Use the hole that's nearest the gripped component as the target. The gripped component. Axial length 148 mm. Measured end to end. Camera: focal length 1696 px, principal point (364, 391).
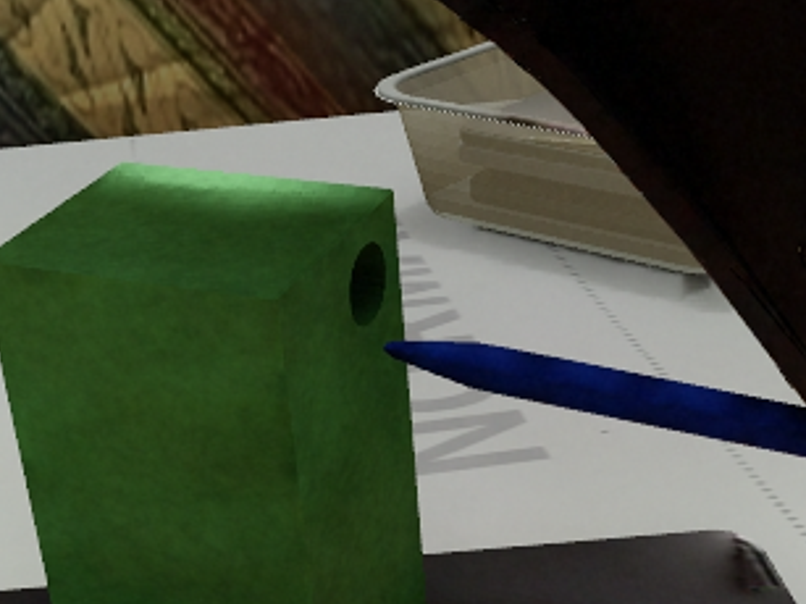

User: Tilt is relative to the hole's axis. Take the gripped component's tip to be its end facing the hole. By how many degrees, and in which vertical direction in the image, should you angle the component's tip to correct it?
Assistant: 3.4° down
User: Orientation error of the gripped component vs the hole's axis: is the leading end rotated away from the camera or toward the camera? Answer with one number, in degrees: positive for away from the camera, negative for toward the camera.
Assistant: -9.6
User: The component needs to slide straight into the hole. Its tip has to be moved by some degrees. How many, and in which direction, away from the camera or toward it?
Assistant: 9.6 degrees, away from the camera.
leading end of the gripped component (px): (385, 347)
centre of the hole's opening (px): (368, 284)
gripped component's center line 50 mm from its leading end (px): (761, 422)
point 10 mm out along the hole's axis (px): (436, 293)
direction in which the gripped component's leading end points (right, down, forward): [-0.95, -0.20, 0.24]
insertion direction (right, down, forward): [-0.90, -0.14, 0.40]
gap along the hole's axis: 4.0 mm
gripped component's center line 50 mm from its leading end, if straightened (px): (758, 400)
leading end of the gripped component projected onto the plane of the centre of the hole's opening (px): (358, 343)
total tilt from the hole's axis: 10.1°
